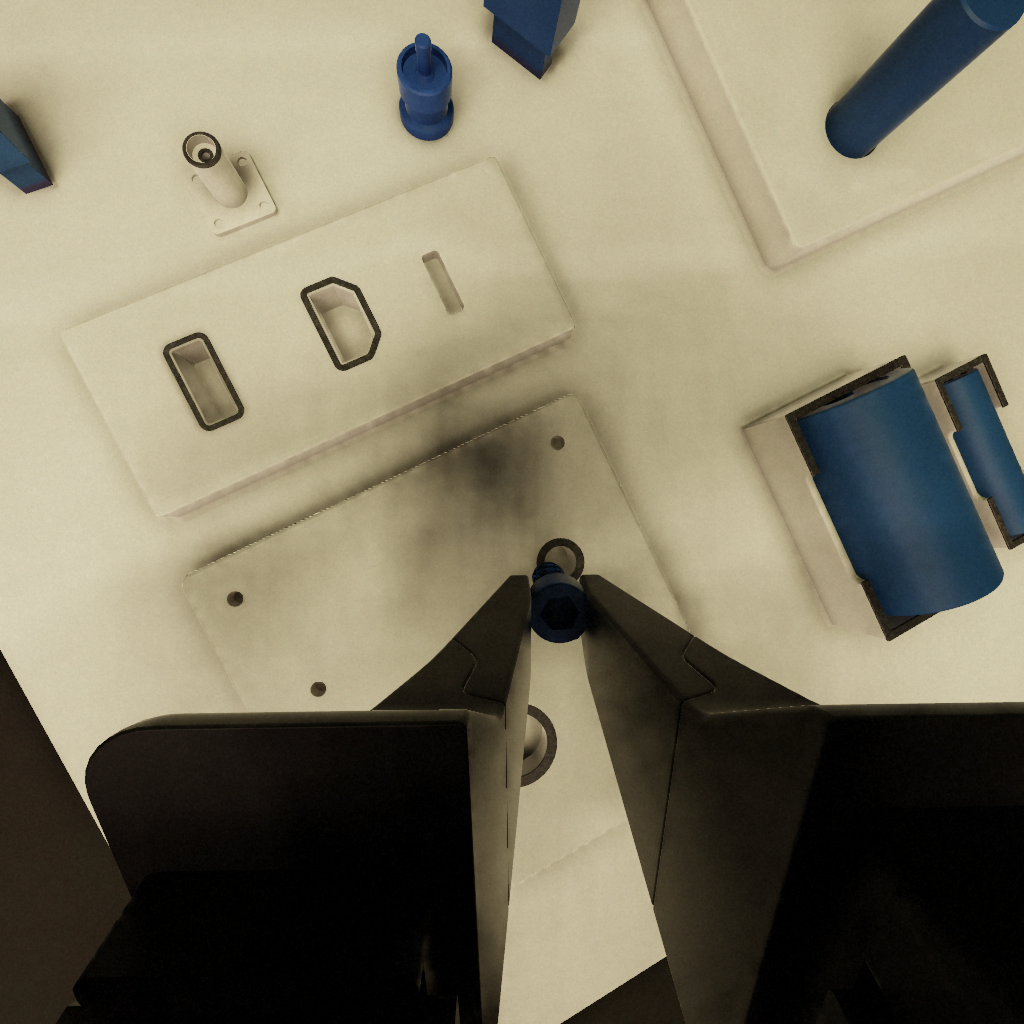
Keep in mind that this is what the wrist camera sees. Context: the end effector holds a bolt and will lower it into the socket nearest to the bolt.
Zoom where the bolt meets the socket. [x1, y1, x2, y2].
[470, 520, 590, 640]
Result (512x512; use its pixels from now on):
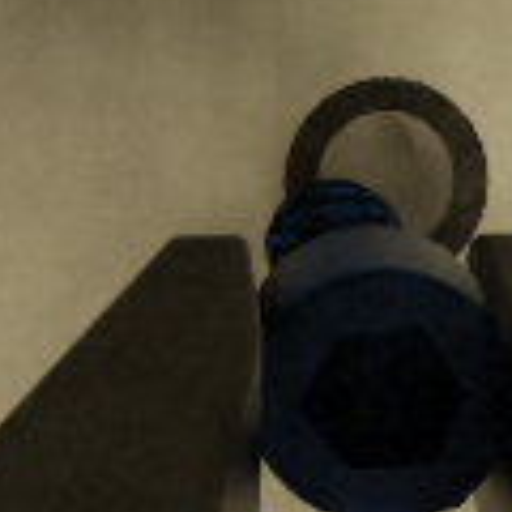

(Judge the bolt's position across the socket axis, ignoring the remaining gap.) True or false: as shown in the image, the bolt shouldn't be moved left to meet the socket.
True

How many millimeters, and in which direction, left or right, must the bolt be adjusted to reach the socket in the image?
4.2 mm, right

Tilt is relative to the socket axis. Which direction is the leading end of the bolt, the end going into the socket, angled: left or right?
right

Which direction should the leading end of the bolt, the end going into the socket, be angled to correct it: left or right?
left

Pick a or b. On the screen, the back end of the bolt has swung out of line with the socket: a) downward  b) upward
a

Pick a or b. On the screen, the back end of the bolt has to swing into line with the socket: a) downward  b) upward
b

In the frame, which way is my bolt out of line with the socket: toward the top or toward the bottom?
bottom
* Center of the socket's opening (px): (386, 181)
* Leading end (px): (332, 243)
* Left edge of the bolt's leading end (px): (263, 242)
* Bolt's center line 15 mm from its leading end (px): (354, 312)

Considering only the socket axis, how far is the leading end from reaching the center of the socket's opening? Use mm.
Can't tell exactly when looking along the axis: roughly 0 to 14 mm. A side view would help.
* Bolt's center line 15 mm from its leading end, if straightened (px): (387, 277)
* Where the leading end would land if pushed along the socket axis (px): (321, 235)
